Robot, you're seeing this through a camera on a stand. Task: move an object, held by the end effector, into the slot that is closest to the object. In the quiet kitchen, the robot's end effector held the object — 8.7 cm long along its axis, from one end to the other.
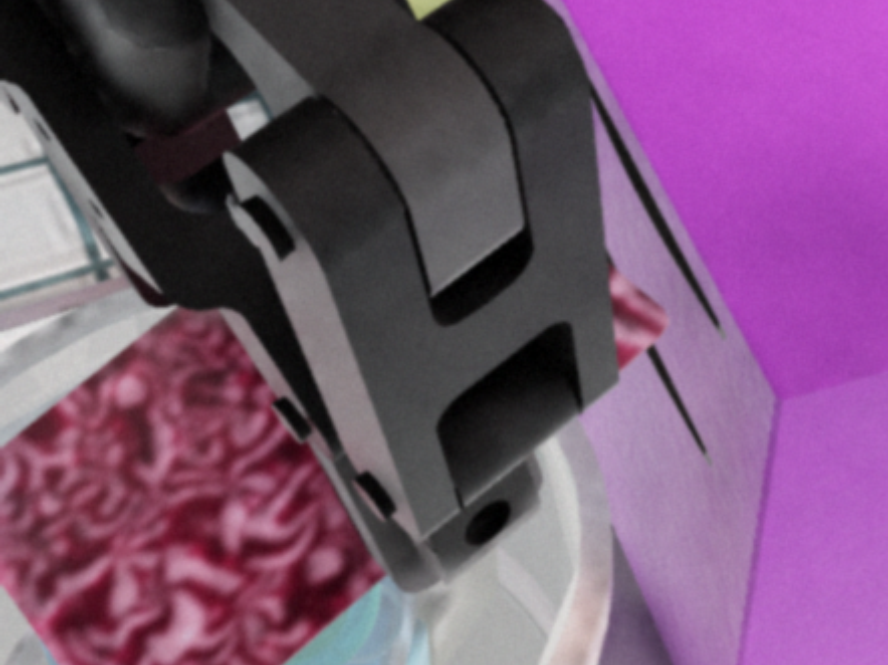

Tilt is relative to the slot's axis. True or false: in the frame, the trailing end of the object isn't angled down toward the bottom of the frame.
False

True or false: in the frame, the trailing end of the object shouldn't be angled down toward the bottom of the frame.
True

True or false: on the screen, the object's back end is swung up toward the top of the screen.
False
